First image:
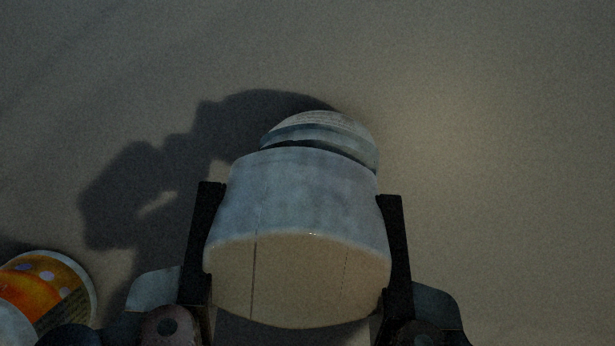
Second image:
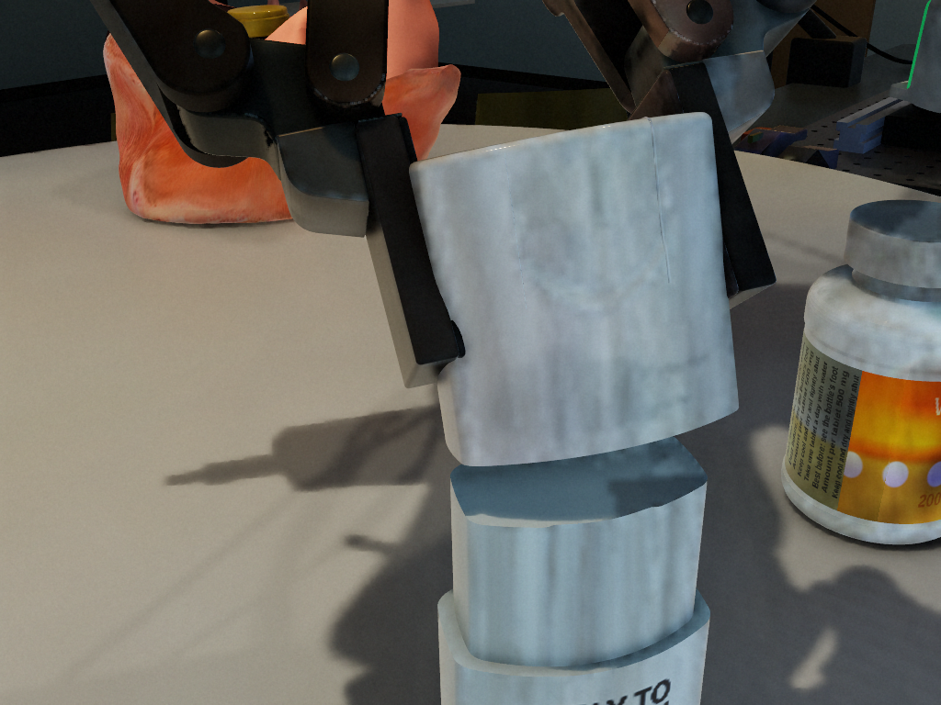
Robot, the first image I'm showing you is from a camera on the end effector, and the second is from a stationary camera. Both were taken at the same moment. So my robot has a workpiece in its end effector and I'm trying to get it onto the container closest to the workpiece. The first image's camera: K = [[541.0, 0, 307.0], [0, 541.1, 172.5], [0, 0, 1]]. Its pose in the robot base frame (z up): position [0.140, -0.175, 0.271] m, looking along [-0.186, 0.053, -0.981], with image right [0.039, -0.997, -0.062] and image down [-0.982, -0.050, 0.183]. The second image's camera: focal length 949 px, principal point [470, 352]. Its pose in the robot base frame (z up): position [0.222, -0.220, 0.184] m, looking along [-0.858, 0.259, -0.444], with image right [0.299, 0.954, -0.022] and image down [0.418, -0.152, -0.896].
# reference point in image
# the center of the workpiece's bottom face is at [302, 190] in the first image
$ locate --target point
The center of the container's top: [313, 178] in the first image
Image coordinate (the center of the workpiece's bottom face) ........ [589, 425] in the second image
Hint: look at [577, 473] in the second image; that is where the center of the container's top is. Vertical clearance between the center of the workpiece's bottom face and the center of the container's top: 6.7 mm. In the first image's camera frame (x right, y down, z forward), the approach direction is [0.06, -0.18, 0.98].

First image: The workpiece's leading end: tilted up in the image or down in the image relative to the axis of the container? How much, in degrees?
Up, 16.3°

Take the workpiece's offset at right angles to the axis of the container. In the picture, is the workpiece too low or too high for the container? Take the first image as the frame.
It's too low in the picture.

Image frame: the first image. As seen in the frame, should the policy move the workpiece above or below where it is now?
Above

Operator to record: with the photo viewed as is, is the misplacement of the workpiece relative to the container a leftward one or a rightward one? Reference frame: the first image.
Leftward

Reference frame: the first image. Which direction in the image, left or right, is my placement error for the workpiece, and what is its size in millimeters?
Left, 3.2 mm

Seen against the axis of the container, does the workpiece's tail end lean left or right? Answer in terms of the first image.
Right
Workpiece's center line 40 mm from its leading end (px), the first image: [299, 269]
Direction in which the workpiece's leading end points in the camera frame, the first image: [0.01, -0.45, 0.89]
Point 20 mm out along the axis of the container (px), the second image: [581, 360]
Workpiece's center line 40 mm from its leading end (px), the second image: [553, 170]
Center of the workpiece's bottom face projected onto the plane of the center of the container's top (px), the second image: [588, 461]
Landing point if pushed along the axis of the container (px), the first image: [303, 186]

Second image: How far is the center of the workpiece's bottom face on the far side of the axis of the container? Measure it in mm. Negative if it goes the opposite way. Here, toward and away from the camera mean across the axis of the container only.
3.7

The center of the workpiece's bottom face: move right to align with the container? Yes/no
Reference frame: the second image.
No

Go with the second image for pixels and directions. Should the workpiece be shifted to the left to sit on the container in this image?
Yes
